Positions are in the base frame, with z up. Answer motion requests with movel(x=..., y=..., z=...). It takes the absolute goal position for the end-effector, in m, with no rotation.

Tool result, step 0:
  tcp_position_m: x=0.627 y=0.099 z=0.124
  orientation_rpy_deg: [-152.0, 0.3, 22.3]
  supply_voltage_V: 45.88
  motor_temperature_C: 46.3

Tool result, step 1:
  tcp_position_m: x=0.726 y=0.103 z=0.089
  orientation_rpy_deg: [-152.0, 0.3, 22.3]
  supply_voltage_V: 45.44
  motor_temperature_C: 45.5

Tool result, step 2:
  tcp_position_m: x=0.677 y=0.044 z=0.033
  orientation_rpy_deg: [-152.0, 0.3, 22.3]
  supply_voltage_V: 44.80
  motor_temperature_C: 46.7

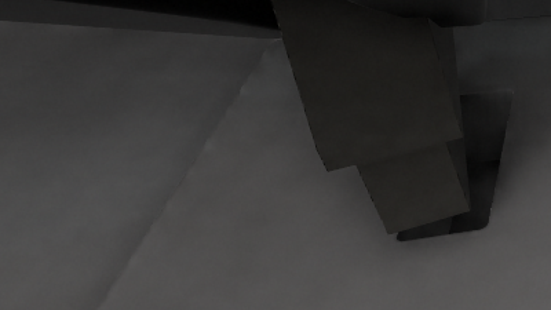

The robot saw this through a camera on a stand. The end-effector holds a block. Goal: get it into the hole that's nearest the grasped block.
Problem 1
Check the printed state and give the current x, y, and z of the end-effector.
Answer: x=0.677 y=0.044 z=0.033
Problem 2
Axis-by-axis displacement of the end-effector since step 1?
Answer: x=-0.049 y=-0.059 z=-0.056
